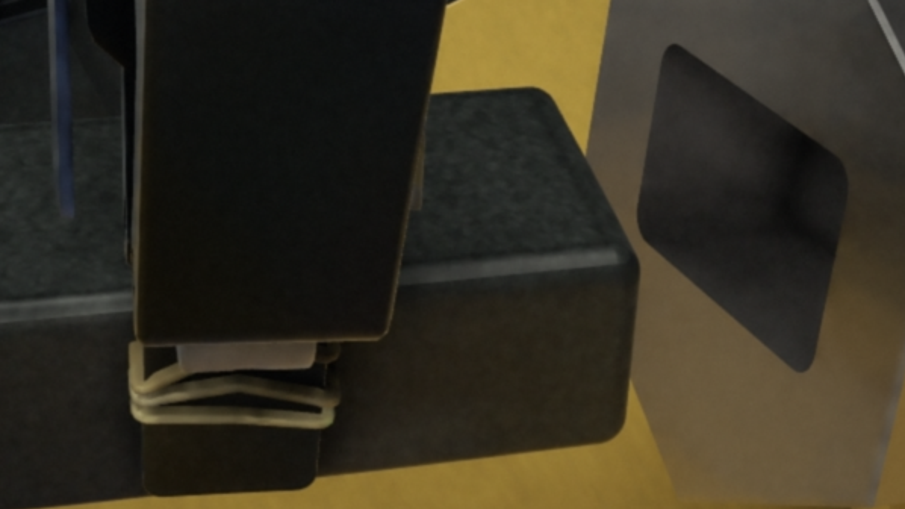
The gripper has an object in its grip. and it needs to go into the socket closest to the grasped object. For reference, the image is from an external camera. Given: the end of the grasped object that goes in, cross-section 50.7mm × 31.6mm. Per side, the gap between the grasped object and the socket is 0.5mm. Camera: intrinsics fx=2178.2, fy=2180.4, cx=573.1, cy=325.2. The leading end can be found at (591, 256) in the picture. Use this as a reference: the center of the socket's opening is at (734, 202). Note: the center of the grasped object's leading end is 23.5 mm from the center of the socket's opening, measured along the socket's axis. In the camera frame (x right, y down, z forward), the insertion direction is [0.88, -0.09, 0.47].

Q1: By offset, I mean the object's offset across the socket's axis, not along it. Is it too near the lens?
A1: No
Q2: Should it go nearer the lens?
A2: Yes
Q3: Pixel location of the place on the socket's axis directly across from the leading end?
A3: (594, 212)
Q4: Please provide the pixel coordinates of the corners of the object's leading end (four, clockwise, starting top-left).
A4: (554, 84), (650, 262), (630, 441), (541, 252)
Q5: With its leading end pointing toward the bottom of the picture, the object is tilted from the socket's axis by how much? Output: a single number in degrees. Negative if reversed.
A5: -0.6
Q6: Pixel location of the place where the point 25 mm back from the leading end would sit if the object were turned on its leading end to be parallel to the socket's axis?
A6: (431, 270)
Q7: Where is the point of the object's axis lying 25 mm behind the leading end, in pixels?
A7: (419, 272)
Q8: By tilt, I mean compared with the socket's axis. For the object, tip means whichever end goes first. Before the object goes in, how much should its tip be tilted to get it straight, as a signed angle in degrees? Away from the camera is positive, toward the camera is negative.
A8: +13.4°
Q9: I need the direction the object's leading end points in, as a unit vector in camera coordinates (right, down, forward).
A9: [0.96, -0.10, 0.26]
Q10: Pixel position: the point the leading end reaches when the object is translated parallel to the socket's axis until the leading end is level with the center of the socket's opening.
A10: (730, 245)
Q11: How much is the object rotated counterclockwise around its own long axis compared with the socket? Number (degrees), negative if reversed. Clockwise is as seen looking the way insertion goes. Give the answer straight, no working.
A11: -6.6
